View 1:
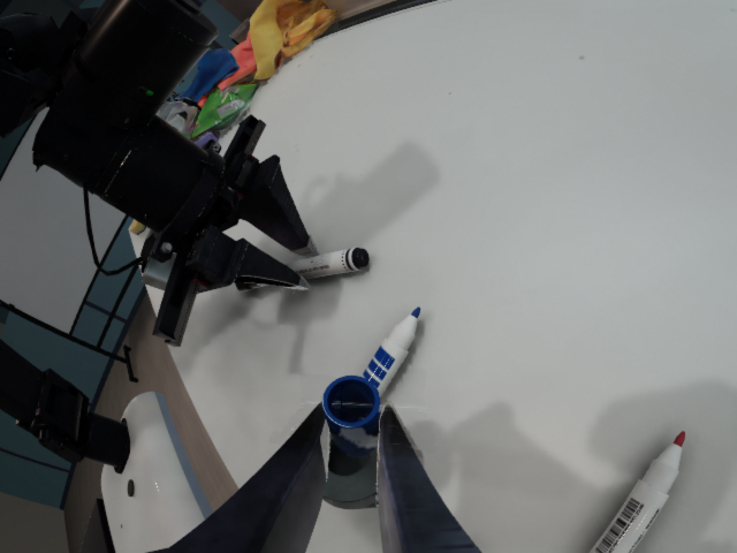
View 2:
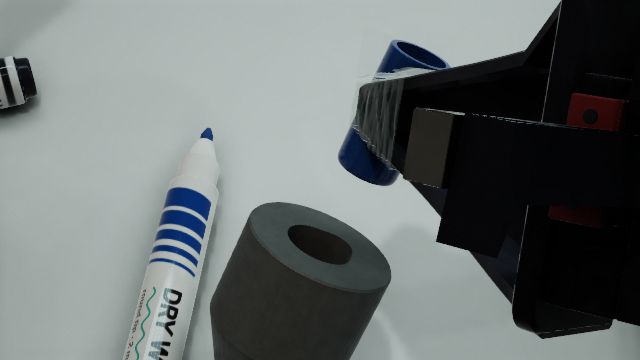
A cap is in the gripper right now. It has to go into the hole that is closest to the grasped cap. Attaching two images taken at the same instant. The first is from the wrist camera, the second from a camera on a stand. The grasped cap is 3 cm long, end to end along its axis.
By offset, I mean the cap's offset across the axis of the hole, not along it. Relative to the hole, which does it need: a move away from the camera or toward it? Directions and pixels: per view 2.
toward
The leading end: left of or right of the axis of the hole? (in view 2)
Right
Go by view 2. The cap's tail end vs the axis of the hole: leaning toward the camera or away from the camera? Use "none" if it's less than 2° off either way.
none
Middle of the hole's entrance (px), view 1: [346, 455]
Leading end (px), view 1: [359, 436]
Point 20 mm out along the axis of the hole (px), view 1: [342, 440]
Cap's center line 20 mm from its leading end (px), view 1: [356, 414]
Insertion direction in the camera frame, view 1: [0.02, 0.67, 0.74]
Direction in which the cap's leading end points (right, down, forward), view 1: [0.02, 0.68, 0.74]
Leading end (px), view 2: [367, 170]
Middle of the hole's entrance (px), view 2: [321, 244]
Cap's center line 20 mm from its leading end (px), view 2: [403, 95]
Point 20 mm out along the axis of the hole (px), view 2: [356, 172]
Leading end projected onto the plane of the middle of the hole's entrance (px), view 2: [333, 239]
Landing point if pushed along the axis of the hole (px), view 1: [361, 451]
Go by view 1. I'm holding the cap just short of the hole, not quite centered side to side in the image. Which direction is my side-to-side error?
Rightward.
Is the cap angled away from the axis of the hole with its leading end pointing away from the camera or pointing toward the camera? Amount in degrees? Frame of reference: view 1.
0°
